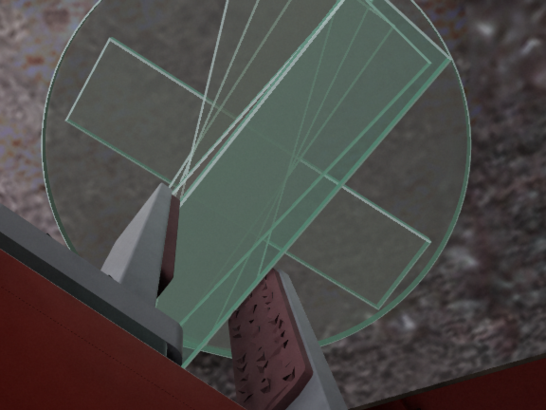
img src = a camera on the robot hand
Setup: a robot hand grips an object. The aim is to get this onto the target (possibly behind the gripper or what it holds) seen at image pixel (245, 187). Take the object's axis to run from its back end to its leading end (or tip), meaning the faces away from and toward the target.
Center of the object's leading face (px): (244, 209)
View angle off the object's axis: 18°
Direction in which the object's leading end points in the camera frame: [-0.05, -0.33, 0.94]
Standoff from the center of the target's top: 20.7 mm
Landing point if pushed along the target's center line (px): (246, 188)
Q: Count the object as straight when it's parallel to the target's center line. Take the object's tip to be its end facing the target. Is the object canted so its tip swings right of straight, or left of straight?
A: Left
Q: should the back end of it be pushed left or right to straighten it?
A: left
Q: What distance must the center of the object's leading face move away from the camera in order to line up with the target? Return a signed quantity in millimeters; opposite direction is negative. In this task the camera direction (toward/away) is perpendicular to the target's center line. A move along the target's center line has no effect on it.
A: -0.2
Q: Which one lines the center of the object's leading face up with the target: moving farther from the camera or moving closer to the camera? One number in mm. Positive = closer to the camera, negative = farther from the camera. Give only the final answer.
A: 0.2
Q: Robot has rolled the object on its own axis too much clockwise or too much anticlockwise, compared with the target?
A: anticlockwise
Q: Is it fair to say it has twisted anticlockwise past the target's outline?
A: Yes
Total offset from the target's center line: 0.4 mm
